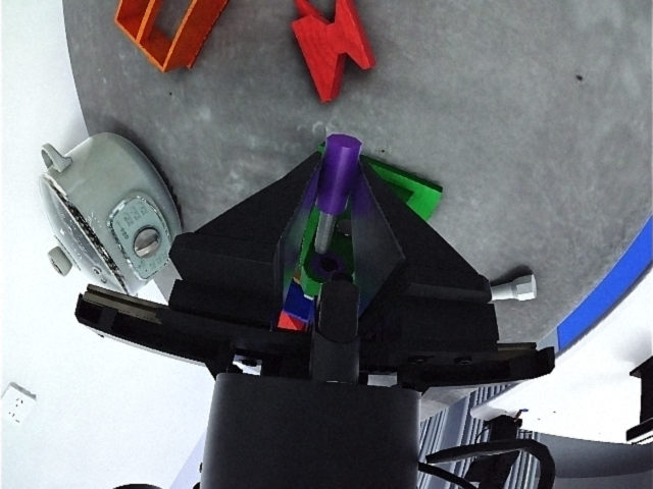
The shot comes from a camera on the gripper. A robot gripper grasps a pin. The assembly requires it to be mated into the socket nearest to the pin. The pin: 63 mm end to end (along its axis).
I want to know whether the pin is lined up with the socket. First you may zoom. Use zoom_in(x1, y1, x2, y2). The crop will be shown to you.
zoom_in(270, 200, 380, 310)
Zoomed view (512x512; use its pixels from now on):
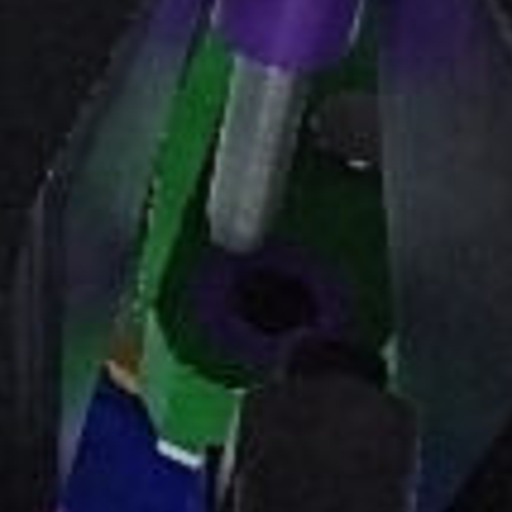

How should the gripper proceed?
Tilt the pin's tail end 4.6 degrees toward the camera, pivoting on its leading end. Shift the pin 6 mm right and 7 mm toward the camera. Then push it straight in.
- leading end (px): [237, 236]
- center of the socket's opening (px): [272, 303]
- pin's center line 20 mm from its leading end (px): [266, 100]
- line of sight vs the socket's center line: 40.4 degrees
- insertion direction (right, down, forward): [-0.15, 0.68, 0.72]
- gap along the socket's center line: 2 mm
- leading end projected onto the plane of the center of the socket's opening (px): [235, 247]
